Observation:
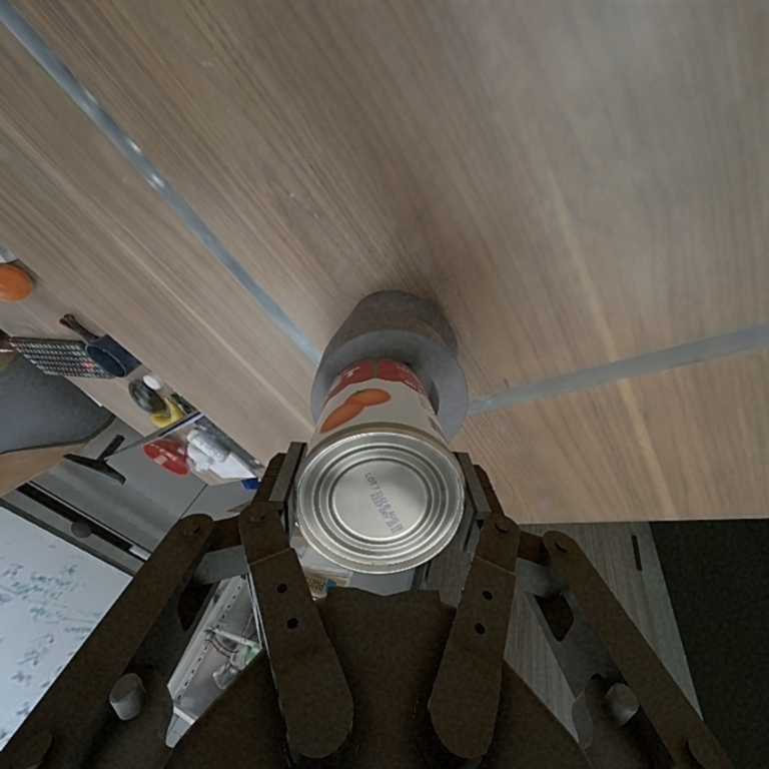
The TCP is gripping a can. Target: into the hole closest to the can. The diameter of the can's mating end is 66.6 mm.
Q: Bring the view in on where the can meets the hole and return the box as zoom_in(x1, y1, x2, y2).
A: zoom_in(240, 310, 540, 610)
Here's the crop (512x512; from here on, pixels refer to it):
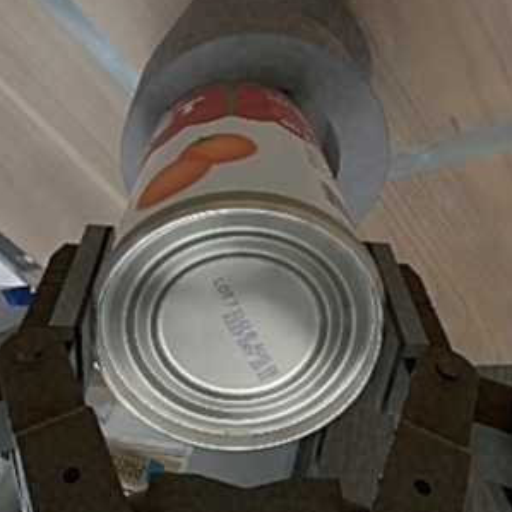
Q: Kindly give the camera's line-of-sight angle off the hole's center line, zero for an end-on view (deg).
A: 29.7°
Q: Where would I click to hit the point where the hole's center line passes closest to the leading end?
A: [257, 170]
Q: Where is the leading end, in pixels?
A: [233, 161]
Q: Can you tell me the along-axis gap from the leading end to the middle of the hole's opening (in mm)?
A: 5.0 mm
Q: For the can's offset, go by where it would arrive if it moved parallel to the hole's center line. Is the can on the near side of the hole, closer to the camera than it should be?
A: Yes
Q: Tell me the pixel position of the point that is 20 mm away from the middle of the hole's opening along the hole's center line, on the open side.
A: [260, 191]
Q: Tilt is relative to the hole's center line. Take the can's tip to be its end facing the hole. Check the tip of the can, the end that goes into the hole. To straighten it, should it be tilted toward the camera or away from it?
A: Toward the camera
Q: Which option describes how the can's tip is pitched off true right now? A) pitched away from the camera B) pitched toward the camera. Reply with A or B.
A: A
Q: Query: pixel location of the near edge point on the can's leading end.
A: [225, 78]
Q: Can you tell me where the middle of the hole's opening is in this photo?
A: [256, 164]
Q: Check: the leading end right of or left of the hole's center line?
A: left
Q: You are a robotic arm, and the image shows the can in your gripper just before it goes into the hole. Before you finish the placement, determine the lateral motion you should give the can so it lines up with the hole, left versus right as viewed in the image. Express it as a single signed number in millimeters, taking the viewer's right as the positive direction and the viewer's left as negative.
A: +8.9 mm
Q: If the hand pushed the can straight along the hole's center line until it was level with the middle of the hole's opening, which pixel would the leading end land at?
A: [233, 155]
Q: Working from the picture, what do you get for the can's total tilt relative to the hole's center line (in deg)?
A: 6.6°
